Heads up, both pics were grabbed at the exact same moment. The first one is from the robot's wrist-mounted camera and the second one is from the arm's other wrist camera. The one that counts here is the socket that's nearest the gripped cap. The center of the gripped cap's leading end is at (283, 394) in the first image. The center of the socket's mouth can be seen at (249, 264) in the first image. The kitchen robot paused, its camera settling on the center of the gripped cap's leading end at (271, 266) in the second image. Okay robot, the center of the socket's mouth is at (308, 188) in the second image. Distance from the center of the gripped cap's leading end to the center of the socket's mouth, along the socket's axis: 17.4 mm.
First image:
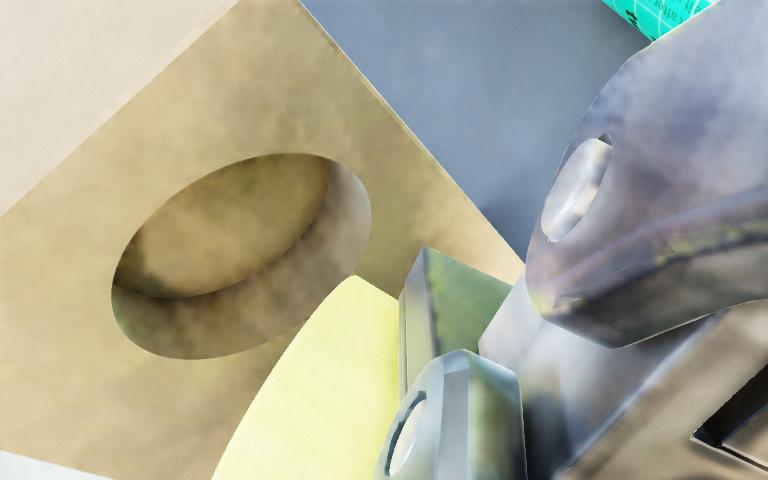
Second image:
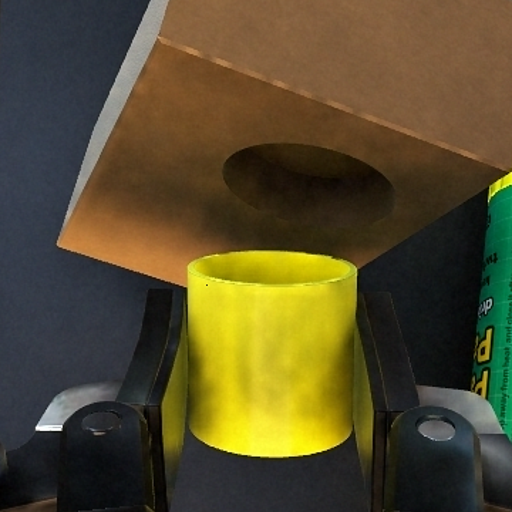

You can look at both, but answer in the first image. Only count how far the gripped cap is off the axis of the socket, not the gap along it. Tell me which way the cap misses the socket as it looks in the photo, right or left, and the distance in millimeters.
Left, 3.9 millimeters

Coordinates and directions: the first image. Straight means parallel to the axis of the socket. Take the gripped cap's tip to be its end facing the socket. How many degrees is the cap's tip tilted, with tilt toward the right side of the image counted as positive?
-28°

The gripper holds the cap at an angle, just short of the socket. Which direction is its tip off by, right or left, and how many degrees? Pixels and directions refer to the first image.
Left, 28 degrees

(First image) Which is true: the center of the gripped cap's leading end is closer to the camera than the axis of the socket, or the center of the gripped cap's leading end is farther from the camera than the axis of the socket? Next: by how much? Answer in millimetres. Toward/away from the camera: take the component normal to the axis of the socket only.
farther, 0.9 mm

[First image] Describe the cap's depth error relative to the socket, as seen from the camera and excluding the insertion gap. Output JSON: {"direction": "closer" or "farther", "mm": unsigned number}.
{"direction": "farther", "mm": 0.9}

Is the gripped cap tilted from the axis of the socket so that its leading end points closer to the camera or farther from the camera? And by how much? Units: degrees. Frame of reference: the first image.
closer, 22 degrees

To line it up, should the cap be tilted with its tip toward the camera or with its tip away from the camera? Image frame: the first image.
Tilt it 22° with its tip away from the camera.
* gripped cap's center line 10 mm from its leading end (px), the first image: (362, 444)
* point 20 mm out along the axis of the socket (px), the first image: (323, 390)
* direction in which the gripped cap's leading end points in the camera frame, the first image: [-0.85, -0.50, 0.14]
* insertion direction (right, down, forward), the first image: [-0.48, -0.66, 0.58]
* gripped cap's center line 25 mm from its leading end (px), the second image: (270, 401)
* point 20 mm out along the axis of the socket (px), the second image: (288, 287)
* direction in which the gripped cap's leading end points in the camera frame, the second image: [0.00, -0.99, -0.12]
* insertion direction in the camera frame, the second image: [0.21, -0.88, 0.43]
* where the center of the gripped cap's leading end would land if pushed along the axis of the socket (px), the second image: (289, 181)
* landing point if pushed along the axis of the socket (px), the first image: (223, 284)

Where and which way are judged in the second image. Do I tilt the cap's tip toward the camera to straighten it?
No.

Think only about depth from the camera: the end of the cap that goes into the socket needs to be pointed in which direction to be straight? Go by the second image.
Away from the camera
